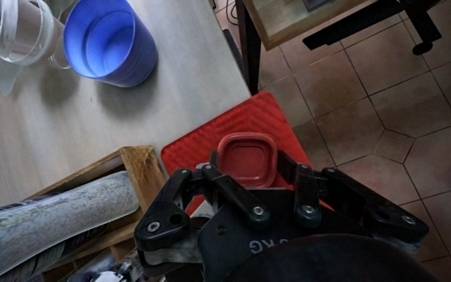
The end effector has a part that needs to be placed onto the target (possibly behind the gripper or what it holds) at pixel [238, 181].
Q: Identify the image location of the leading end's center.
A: (247, 160)
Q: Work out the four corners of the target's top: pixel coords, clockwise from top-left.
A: (156, 149), (269, 86), (343, 223), (210, 270)
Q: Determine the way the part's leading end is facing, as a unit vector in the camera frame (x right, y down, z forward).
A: [-0.05, -0.15, 0.99]
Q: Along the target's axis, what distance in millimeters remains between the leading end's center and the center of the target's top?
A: Can't tell exactly from this far: roughly 2 to 23 mm. A closer look would help.
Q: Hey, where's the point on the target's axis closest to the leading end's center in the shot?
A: (237, 186)
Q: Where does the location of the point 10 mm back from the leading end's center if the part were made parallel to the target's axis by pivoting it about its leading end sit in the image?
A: (246, 161)
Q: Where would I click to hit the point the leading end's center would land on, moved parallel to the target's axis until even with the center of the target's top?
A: (247, 158)
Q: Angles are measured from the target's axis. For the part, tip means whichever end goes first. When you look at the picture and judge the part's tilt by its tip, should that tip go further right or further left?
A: The tip should go further right.
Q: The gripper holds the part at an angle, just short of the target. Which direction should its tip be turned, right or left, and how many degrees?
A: Right, 13 degrees
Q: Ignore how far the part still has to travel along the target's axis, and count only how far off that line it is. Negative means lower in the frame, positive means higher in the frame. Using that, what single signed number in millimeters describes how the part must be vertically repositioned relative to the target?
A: -31.5 mm
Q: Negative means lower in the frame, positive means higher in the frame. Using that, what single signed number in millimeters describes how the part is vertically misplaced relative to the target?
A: +31.5 mm
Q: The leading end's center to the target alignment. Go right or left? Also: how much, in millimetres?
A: Left, 11.9 mm
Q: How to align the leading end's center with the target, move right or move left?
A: Left
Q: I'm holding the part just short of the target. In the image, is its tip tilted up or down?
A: Up
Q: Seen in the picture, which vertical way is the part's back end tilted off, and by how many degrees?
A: Down, 9°
